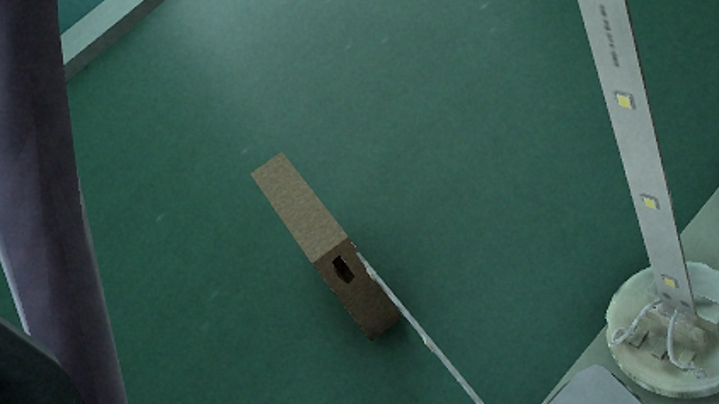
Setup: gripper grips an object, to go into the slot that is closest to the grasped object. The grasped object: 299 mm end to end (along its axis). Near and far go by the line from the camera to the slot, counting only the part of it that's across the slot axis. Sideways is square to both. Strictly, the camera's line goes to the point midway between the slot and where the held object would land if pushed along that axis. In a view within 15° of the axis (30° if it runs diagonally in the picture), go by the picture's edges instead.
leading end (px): (363,261)
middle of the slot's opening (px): (342,270)
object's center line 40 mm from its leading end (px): (428,346)
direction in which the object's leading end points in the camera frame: [-0.46, -0.47, 0.75]
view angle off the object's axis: 47°
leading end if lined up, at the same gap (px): (342,271)
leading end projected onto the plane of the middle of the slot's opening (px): (362,260)
